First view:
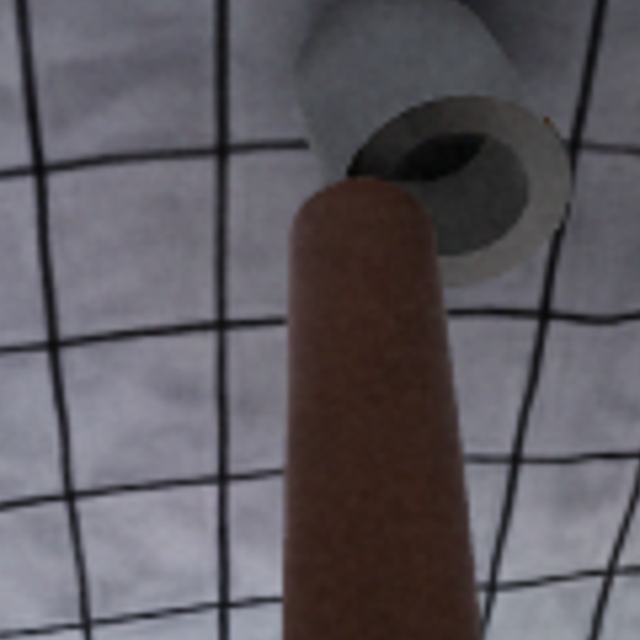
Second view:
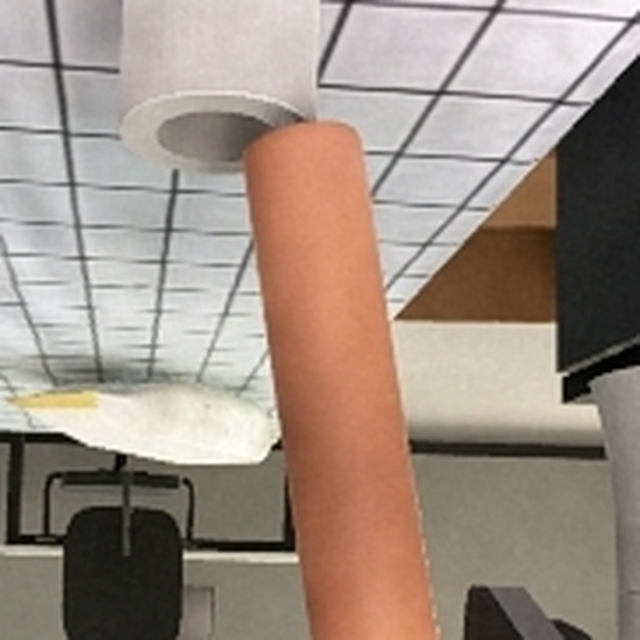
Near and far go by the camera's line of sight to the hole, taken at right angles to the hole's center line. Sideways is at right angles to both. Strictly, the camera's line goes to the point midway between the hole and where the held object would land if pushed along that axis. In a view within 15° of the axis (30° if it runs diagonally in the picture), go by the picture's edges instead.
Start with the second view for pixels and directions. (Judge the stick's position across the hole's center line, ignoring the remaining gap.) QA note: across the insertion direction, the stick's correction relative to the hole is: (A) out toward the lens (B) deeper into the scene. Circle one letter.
B
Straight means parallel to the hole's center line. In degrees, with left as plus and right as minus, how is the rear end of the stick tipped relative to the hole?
-10°
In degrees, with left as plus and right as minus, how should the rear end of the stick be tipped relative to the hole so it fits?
+10°
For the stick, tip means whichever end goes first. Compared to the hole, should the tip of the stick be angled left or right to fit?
Right.
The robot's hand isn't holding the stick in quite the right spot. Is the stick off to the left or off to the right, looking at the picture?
It's off to the right.
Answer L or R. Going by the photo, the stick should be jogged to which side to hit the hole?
L
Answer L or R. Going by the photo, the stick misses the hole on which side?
R
